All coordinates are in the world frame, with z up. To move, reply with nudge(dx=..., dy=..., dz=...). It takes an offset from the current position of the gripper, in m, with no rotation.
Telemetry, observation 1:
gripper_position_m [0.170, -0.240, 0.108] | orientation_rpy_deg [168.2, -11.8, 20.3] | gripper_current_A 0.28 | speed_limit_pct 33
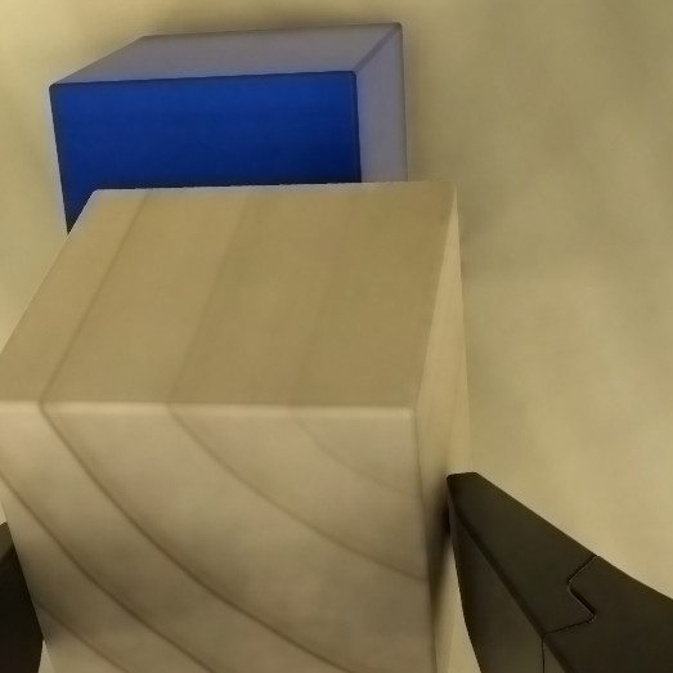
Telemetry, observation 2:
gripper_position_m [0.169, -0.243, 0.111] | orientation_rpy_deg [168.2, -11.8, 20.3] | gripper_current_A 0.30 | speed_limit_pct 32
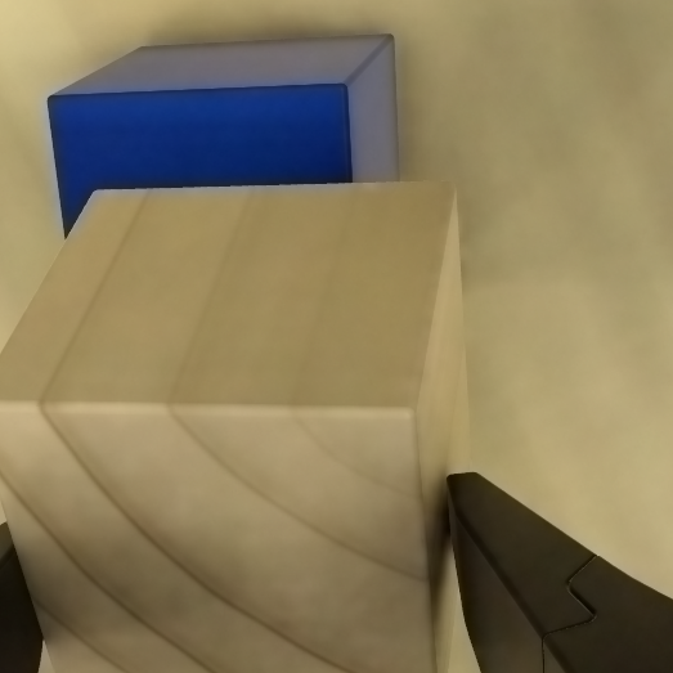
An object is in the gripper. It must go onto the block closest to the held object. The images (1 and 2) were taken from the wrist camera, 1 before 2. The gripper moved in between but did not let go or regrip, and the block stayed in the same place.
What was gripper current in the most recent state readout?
0.30 A
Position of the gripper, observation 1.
[0.170, -0.240, 0.108]
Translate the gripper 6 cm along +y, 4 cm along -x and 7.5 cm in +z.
nudge(dx=-0.040, dy=0.060, dz=0.075)
